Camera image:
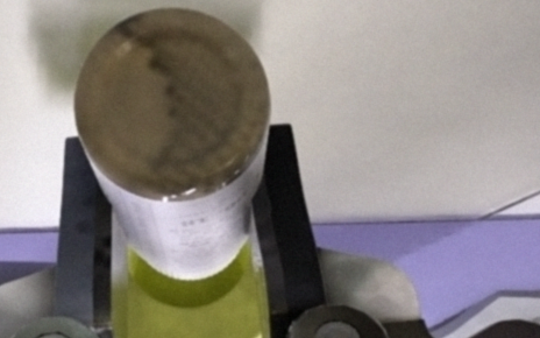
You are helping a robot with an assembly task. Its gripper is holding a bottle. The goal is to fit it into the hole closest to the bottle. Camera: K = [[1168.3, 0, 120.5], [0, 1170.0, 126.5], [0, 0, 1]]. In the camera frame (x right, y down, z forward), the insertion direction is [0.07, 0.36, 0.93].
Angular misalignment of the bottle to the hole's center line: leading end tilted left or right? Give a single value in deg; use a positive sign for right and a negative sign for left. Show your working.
Leading end at (188, 223)
50 mm back along its center line: (179, 150)
If it were straight, that would be at (182, 120)
The difference has a component of 5.0 px left
At about 7.16 px/mm, that's 5.0 / 7.16 = 0.7 mm
Its back end leans asin(0.7 / 50) = 1° that way, so its leading end points right
Answer: 1
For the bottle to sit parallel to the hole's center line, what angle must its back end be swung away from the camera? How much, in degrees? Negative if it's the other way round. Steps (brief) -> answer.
If it were straight, the bottle would be seen about 17° from end-on
It's seen about 12° from end-on
Its back end leans 17 - 12 = 5° toward the camera, so its leading end points away from the camera
Answer: 5
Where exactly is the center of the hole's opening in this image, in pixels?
(186, 244)
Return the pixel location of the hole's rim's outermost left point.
(122, 248)
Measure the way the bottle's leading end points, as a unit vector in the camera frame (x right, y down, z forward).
[0.08, 0.28, 0.96]
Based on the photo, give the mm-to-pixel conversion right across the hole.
5.2
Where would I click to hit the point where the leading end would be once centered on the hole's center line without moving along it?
(184, 221)
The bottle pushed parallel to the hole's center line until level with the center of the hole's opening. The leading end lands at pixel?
(190, 246)
